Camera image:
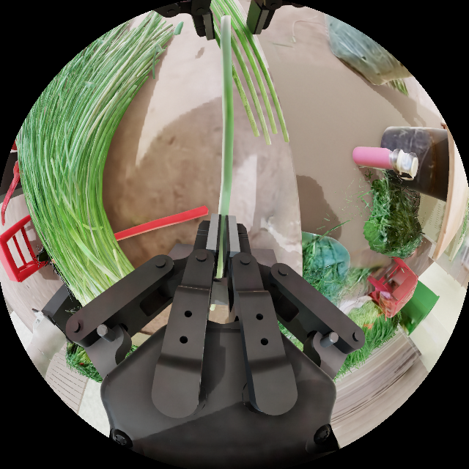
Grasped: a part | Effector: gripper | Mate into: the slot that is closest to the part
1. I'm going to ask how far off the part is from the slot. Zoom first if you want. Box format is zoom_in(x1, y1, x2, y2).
zoom_in(160, 240, 260, 340)
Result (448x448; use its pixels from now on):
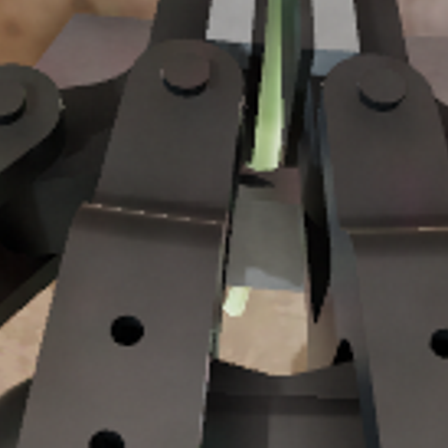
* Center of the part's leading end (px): [259, 171]
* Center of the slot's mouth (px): [248, 179]
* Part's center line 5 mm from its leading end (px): [258, 150]
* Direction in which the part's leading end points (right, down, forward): [-0.02, 0.92, 0.40]
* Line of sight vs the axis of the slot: 50°
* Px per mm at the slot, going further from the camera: 3.3
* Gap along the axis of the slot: 1.8 mm
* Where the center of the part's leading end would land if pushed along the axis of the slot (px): [259, 178]
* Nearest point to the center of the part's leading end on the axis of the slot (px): [247, 172]
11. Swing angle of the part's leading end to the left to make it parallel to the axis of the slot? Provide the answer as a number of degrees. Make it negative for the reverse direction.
+1
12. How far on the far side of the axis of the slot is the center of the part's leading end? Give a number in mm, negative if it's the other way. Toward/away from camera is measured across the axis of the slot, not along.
+0.3
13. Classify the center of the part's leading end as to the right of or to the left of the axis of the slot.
Right
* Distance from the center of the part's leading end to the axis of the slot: 2.2 mm
